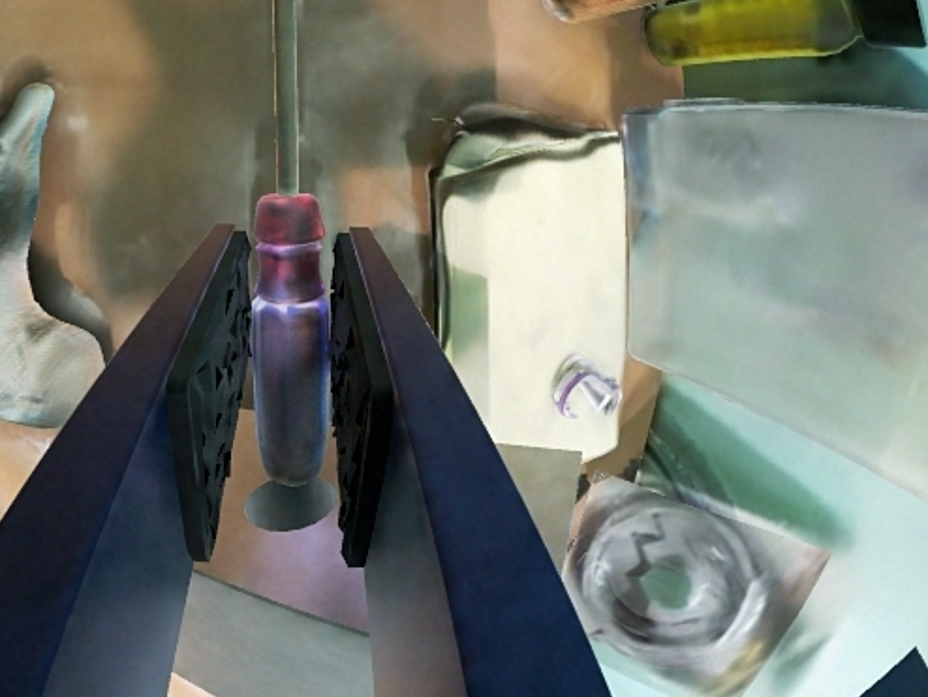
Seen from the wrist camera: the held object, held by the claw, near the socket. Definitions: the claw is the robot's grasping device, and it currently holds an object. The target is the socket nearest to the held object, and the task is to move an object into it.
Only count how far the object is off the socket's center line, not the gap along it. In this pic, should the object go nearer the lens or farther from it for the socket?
Nearer

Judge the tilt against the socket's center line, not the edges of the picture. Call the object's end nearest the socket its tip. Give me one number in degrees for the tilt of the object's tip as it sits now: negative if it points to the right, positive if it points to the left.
+8°

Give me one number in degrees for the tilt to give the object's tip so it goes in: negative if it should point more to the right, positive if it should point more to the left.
-8°

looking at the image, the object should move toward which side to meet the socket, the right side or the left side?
the left side

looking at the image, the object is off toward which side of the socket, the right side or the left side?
the right side

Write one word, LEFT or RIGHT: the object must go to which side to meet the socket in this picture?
LEFT

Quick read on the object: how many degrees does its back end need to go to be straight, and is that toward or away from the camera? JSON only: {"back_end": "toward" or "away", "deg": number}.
{"back_end": "away", "deg": 3}

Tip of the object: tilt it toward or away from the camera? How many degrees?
Toward, 3°

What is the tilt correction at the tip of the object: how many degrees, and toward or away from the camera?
3° toward the camera
